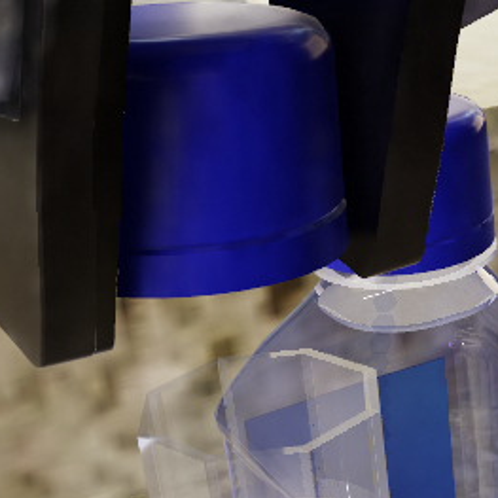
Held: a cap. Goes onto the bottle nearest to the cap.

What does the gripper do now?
Swing the cap's back end 3.2° left and 3.8° toward the camera, pivoting on its bottom. Move the cap 4.5 mm right and 5.0 mm toward the camera. Then slide it straight on.
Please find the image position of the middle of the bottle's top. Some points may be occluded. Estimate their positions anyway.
(260, 401)
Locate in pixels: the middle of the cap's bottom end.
(191, 249)
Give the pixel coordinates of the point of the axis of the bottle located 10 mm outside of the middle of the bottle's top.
(247, 312)
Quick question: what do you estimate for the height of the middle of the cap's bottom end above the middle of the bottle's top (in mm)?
15.6 mm
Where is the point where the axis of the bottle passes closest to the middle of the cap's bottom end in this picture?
(239, 260)
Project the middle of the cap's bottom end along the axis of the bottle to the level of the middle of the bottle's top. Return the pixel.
(214, 387)
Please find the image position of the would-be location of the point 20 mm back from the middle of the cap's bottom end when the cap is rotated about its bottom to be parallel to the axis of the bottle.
(158, 49)
